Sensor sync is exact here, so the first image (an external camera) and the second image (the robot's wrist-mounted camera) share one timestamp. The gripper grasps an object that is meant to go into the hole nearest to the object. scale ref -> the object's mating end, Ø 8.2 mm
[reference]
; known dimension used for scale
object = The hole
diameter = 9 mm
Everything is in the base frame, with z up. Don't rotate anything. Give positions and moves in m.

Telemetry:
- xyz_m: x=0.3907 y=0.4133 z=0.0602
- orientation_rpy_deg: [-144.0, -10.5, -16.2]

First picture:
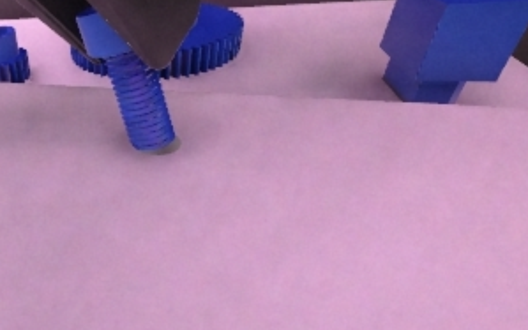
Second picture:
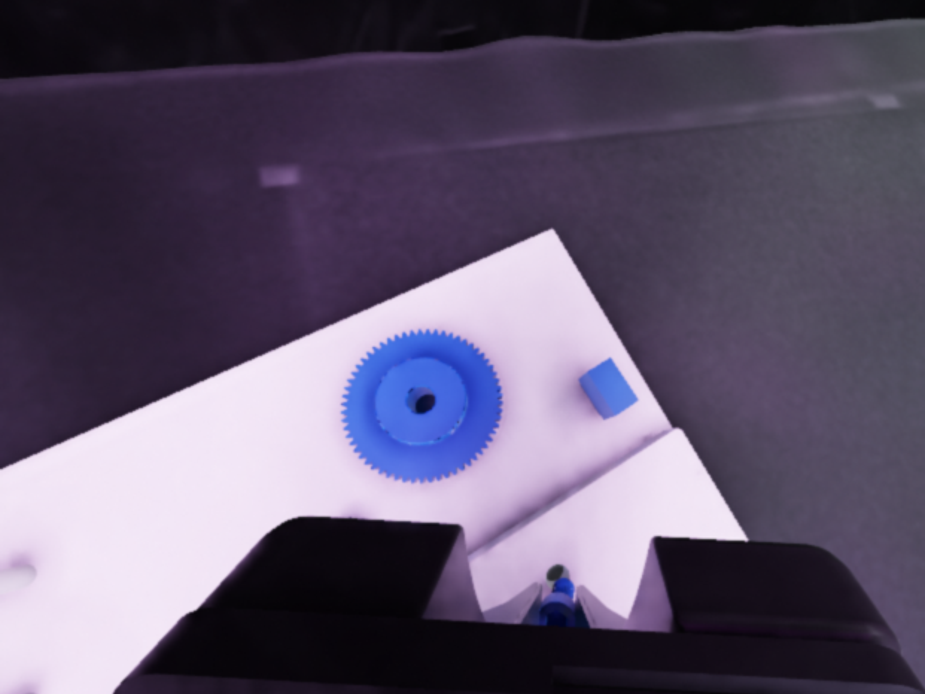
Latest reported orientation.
[-144.0, -10.5, -16.2]
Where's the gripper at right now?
x=0.3907 y=0.4133 z=0.0602
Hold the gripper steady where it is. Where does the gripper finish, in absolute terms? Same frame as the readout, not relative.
x=0.3907 y=0.4133 z=0.0602
